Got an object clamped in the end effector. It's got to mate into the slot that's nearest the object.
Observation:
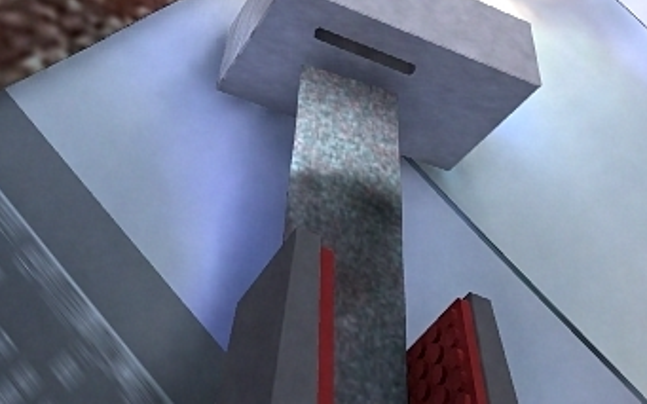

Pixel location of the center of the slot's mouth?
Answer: (365, 51)

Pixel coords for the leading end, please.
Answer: (350, 79)

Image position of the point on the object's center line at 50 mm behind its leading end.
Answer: (343, 263)

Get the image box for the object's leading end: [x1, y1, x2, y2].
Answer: [302, 62, 396, 95]

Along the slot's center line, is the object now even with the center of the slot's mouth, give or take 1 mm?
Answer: no

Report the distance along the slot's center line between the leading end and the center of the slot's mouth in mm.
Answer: 4.5 mm

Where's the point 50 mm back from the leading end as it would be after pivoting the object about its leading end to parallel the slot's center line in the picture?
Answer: (338, 270)

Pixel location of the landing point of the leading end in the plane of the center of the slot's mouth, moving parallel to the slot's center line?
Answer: (351, 66)

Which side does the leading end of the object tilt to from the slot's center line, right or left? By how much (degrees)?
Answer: left, 1.1 degrees

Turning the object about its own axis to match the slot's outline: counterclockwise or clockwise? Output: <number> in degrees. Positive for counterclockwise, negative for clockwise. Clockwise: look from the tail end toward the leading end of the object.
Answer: -4.0

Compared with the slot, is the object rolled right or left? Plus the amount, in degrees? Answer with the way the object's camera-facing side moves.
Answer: left, 4.0 degrees

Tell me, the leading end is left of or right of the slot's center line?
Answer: left

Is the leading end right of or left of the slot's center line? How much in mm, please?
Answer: left, 3.4 mm

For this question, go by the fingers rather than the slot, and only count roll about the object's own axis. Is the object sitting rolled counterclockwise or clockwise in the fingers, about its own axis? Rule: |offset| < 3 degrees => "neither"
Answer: counterclockwise

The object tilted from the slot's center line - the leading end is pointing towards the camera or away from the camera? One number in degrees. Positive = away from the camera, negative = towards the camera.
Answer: 3.4

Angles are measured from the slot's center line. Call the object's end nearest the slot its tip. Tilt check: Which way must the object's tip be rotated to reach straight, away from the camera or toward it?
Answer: The tip must be rotated 3.4° toward the camera.

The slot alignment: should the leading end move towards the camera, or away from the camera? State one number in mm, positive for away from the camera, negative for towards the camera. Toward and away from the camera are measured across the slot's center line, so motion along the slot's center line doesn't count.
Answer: -5.6

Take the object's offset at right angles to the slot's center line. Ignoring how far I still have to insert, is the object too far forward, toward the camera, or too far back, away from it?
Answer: It's too far back.
